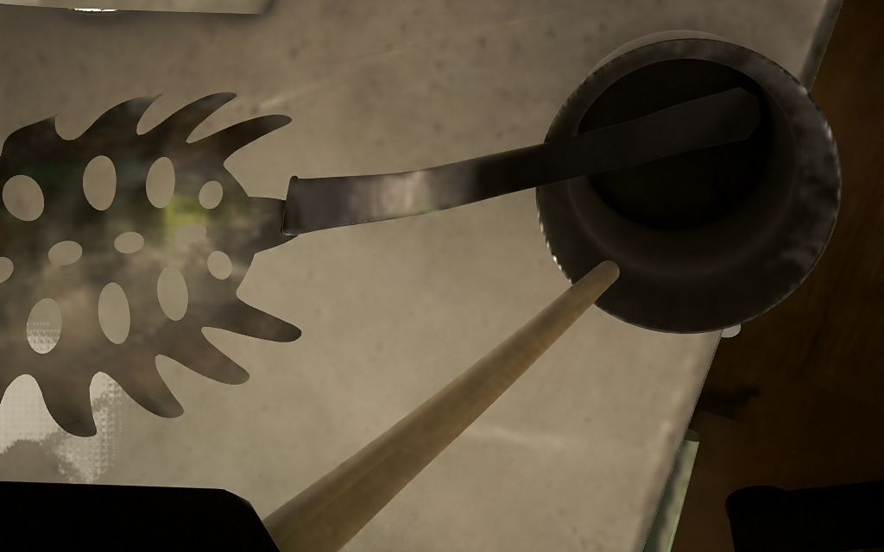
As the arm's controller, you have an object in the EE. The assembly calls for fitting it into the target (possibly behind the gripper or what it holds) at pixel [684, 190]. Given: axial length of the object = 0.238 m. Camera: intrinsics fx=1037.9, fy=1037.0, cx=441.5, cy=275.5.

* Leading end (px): (608,271)
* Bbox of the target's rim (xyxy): [539, 41, 836, 330]
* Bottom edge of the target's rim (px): (676,331)
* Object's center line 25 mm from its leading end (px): (594,283)
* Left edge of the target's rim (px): (538,186)
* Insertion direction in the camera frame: [0.19, -0.22, 0.96]
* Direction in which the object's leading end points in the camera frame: [0.29, -0.12, 0.95]
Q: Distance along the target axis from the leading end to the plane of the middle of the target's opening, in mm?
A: Unclear when looking along the axis: about 4 to 34 mm. A side view would help.
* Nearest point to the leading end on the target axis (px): (686,203)
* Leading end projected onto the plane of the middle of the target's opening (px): (612,253)
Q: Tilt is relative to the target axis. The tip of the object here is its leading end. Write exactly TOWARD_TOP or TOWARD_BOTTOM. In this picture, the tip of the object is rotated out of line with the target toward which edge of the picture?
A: TOWARD_BOTTOM
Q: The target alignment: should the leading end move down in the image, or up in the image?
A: Up
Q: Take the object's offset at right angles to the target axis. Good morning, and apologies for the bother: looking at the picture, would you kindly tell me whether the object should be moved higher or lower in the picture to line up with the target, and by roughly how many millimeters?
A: Higher, by 18 mm
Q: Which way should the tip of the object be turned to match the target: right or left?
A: Left
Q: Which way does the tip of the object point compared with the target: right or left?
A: Right
